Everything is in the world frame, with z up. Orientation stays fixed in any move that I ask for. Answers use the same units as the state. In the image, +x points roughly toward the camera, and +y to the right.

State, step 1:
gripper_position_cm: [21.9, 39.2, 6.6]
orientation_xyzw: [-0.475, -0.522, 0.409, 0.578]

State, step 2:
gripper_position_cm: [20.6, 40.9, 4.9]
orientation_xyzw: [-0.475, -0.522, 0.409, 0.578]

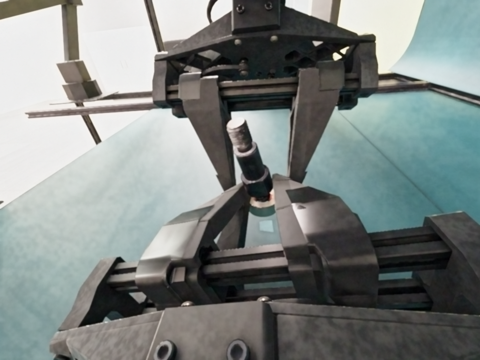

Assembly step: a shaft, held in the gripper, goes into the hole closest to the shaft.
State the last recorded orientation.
[-0.475, -0.522, 0.409, 0.578]

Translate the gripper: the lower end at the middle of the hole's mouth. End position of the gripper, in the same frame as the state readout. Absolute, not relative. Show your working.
Now at [20.6, 40.9, 4.9]
Move by [-0.4, 0.0, -0.2]
x: 20.6 - 0.4 = 20.2
y: 40.9 + 0.0 = 40.9
z: 4.9 - 0.2 = 4.7
=> [20.2, 40.9, 4.7]

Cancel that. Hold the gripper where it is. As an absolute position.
[20.6, 40.9, 4.9]

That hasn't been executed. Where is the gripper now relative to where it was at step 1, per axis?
[-1.3, 1.7, -1.7]
